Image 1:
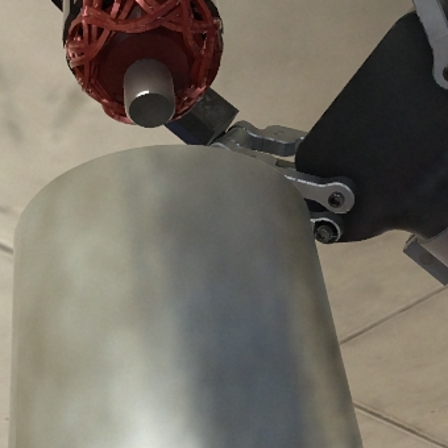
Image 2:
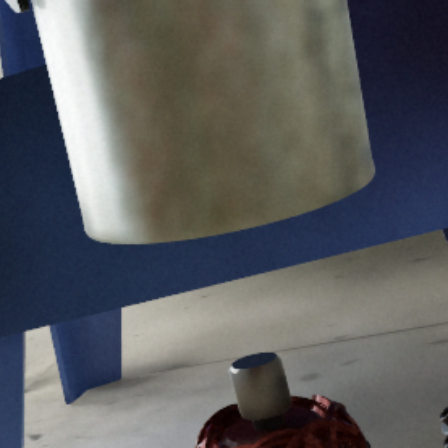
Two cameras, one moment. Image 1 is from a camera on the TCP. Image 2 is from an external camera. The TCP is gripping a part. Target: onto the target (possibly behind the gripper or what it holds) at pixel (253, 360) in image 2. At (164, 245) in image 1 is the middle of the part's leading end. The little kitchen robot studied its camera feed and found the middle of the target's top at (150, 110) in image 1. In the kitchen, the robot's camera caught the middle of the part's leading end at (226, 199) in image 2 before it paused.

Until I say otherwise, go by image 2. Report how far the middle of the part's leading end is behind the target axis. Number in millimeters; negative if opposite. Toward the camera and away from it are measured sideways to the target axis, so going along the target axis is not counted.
-4
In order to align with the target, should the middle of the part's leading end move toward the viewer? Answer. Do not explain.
no
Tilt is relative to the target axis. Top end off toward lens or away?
toward
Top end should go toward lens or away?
away
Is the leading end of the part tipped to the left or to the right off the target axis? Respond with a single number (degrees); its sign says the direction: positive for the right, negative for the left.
-2.9
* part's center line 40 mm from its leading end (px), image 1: (183, 436)
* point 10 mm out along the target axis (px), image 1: (153, 140)
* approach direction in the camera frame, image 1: [-0.10, -0.80, 0.59]
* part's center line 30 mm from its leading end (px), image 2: (197, 51)
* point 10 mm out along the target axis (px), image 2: (242, 316)
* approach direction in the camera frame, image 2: [0.27, 0.94, 0.20]
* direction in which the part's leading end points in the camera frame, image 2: [0.23, 0.93, 0.28]
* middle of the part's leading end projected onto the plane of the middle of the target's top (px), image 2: (267, 363)
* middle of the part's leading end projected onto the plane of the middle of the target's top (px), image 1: (152, 128)
